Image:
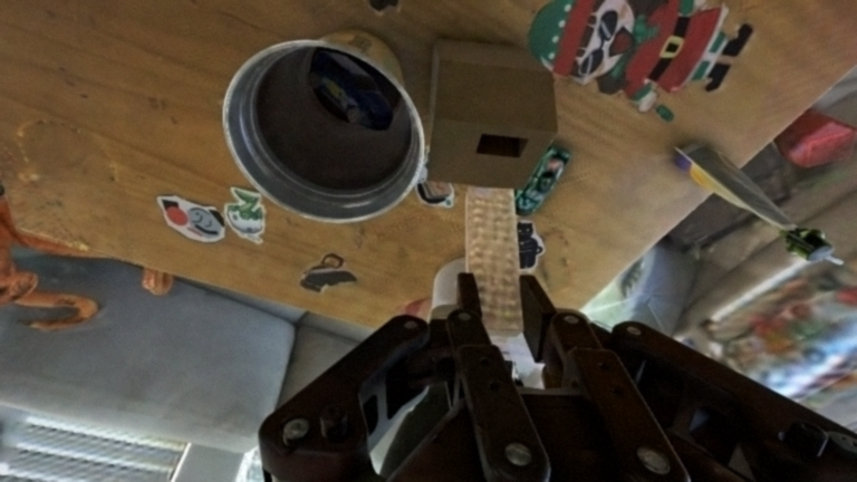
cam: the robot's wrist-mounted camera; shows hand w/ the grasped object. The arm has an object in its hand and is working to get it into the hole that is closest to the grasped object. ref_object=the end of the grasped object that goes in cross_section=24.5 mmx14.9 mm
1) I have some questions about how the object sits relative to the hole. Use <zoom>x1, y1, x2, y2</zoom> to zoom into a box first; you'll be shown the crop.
<zoom>320, 60, 670, 410</zoom>
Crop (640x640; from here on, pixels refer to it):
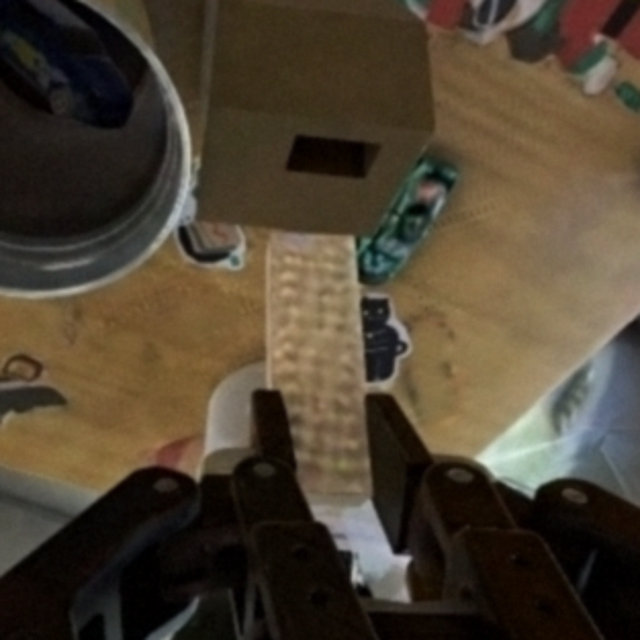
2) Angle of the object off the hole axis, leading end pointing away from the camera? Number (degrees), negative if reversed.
1
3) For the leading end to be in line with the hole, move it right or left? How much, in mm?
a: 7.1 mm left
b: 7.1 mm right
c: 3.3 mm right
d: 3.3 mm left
b
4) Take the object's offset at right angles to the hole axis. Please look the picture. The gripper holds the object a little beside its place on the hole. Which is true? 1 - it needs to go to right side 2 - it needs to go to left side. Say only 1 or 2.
1
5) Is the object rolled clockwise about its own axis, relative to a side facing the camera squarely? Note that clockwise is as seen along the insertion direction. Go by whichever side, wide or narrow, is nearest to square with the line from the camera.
yes
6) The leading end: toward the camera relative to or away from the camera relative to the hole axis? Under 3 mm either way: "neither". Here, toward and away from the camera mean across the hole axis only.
neither
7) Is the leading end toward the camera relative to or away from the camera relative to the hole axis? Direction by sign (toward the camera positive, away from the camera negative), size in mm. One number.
-0.5
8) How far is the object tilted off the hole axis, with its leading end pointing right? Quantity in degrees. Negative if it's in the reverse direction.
-2
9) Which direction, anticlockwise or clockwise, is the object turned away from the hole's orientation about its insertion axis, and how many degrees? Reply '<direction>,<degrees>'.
anticlockwise,5
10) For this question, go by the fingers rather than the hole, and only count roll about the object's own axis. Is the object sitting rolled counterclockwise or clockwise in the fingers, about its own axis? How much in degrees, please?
counterclockwise, 1 degree
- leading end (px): (308,247)
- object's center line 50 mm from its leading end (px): (315,405)
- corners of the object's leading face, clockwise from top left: (269,232), (354,234), (345,261), (265,259)
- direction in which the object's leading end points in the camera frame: [0.04, -0.89, 0.45]
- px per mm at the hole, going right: 3.2
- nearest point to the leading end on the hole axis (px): (332,246)
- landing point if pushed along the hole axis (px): (309,160)
